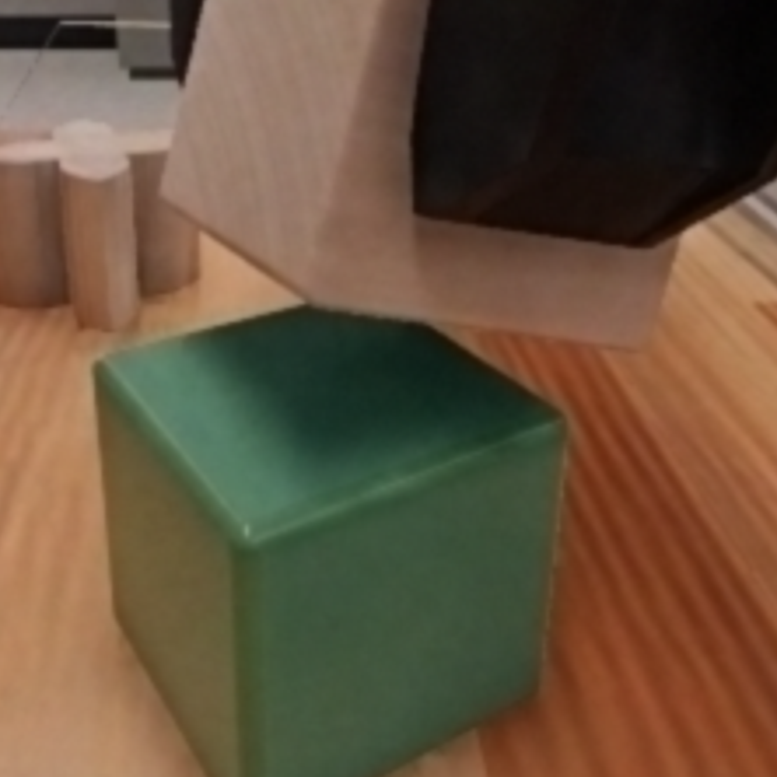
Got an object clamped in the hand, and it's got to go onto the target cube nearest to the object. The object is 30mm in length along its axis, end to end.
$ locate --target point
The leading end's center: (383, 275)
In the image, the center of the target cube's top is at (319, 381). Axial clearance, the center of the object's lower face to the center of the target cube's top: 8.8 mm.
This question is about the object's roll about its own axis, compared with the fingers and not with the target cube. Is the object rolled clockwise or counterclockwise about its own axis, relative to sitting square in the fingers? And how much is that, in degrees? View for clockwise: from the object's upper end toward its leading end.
Clockwise, 6.9 deg
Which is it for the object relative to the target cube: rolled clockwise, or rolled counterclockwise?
Clockwise
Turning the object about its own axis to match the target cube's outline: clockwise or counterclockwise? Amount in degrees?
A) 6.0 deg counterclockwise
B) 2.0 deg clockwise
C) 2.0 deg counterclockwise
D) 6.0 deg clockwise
A
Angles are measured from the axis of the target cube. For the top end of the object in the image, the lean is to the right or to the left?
right
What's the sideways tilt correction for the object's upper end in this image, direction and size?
Left, 13.6°
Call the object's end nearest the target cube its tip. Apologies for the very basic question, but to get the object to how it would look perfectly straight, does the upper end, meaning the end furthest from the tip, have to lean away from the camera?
No
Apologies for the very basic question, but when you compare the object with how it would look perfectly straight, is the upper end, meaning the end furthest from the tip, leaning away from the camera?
Yes
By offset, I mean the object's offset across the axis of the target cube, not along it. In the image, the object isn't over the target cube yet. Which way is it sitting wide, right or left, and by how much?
Right, 4.9 mm
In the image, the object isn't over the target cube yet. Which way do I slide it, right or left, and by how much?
Left, 4.9 mm
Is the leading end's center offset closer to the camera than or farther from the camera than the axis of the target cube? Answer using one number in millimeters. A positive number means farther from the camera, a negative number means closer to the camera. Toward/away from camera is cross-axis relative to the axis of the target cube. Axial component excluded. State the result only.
1.5
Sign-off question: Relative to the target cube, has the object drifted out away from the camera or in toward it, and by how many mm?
Out away from the camera, 1.5 mm
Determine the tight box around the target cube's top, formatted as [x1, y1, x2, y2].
[84, 280, 579, 541]
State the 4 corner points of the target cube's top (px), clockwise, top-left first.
(84, 352), (372, 280), (579, 414), (236, 541)
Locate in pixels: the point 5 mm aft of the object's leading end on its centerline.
(400, 214)
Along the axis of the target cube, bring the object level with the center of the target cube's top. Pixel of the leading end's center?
(380, 373)
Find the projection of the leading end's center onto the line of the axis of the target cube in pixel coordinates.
(320, 281)
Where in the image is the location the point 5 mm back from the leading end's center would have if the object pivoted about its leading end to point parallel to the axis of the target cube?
(385, 215)
